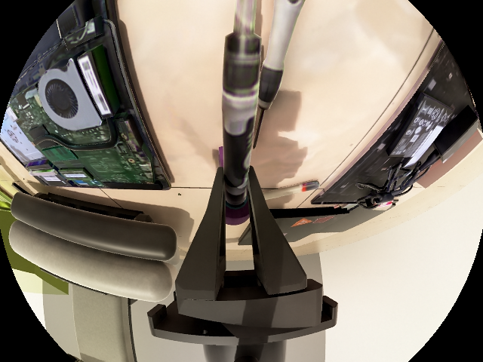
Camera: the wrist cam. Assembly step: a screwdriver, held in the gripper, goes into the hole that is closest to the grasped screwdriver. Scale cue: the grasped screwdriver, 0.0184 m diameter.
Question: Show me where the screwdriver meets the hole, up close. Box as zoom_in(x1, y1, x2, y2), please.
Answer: zoom_in(190, 130, 290, 230)
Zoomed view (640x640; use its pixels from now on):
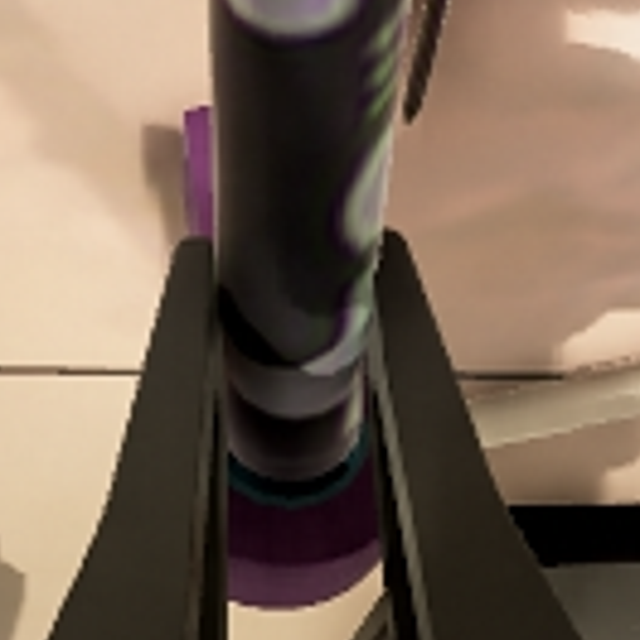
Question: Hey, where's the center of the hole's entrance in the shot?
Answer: (287, 430)
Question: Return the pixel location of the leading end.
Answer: (290, 420)
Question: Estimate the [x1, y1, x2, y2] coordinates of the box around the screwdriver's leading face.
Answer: [221, 359, 360, 484]
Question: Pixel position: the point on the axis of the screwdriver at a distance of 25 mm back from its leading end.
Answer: (294, 324)
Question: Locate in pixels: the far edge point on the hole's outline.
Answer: (300, 367)
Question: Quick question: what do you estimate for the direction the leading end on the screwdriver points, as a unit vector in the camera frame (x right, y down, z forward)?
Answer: [-0.05, 0.51, 0.86]
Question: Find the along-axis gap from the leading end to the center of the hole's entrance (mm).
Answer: 3.1
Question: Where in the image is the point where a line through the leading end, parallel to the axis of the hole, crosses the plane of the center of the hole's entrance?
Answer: (288, 430)
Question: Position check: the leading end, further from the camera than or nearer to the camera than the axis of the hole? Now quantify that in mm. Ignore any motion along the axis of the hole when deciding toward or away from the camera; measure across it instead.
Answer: 0.1 mm further
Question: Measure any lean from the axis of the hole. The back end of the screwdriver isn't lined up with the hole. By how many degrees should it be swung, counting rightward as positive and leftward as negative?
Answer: +4.1°
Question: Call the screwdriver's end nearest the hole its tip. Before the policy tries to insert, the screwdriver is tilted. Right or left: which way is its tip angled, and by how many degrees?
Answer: Right, 4.1 degrees
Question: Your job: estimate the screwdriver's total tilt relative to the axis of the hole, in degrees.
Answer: 4.1
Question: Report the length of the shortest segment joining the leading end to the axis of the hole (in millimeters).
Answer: 0.2
